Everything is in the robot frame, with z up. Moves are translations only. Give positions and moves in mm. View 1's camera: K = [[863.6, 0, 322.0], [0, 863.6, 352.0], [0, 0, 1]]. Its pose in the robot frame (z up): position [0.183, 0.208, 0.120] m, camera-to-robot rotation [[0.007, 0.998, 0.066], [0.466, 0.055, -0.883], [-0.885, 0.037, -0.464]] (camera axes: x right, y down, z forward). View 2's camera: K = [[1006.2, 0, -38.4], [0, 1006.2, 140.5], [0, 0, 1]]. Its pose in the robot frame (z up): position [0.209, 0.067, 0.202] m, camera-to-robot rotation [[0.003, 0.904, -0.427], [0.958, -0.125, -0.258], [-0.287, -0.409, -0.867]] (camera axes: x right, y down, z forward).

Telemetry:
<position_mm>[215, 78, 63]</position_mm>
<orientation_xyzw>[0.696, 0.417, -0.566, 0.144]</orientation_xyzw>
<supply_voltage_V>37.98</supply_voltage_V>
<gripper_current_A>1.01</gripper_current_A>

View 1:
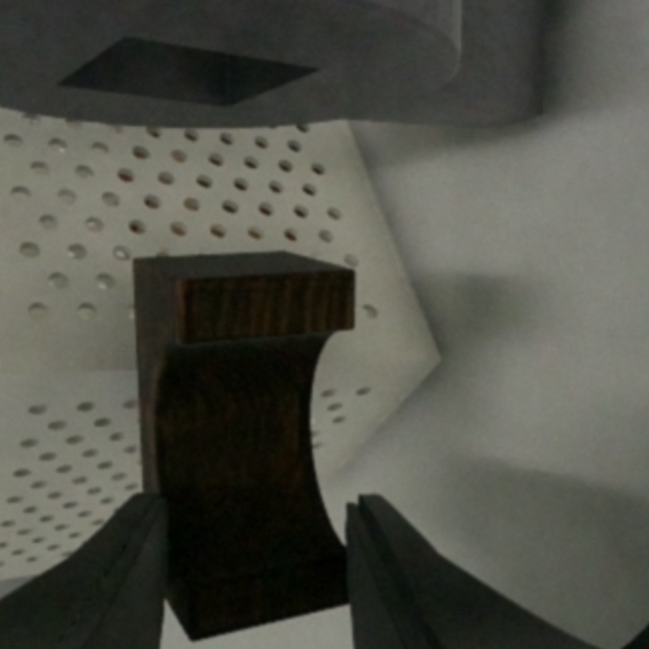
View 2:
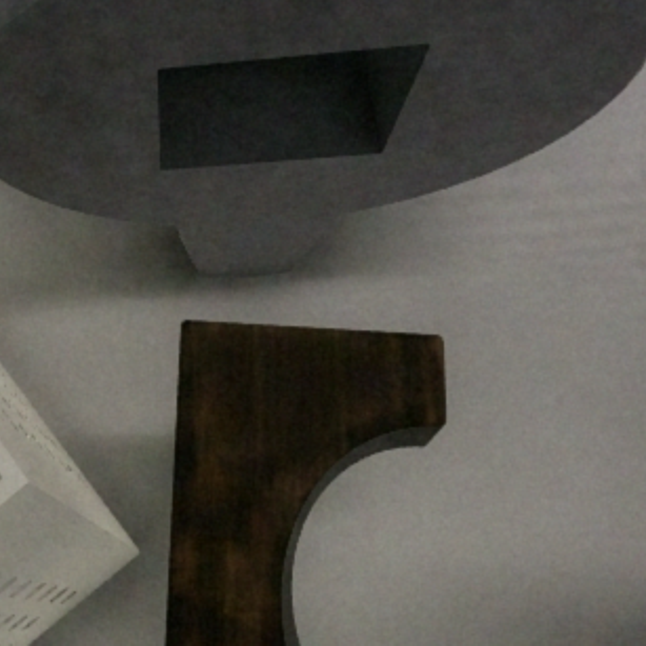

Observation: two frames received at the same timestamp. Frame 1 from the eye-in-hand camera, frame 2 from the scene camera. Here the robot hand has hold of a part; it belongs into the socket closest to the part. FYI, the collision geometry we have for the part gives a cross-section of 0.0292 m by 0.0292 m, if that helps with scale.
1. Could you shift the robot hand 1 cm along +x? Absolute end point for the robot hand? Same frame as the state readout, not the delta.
[225, 78, 63]
